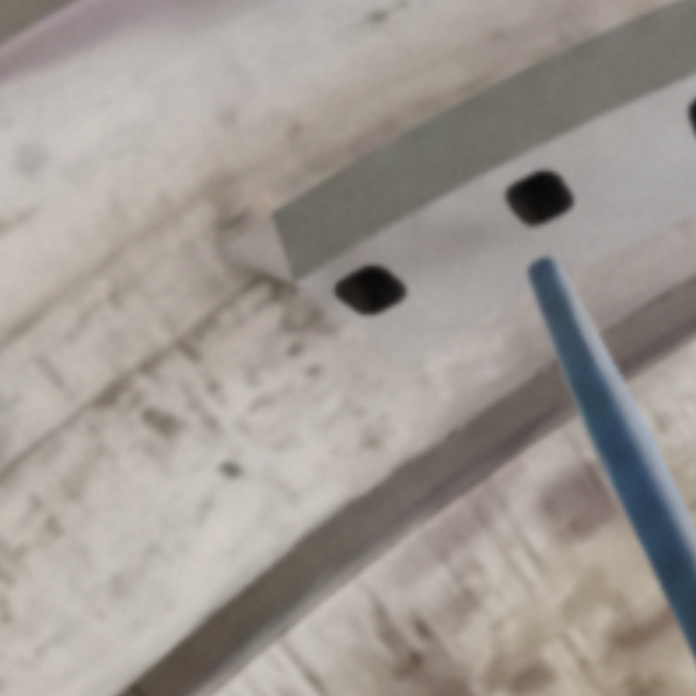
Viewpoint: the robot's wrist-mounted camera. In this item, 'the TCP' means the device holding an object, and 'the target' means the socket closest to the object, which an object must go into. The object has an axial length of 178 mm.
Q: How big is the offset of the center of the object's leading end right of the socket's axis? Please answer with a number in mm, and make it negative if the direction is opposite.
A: -4.4

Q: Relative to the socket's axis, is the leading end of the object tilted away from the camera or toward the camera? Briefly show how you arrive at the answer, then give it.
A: If it were straight, the object would be seen about 59° from end-on
It's seen about 47° from end-on
Its back end leans 59 - 47 = 12° toward the camera, so its leading end points away from the camera
=> away

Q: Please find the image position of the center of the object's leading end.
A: x=539, y=261

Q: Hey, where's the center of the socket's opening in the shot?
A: x=540, y=198

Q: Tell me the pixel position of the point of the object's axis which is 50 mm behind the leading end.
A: x=640, y=478

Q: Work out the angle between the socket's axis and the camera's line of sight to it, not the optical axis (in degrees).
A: 56°

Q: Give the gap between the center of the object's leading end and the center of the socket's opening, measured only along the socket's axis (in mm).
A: 10.6 mm

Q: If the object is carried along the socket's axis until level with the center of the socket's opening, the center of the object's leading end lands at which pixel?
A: x=520, y=216

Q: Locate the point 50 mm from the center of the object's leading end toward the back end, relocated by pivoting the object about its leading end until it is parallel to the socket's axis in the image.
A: x=645, y=505
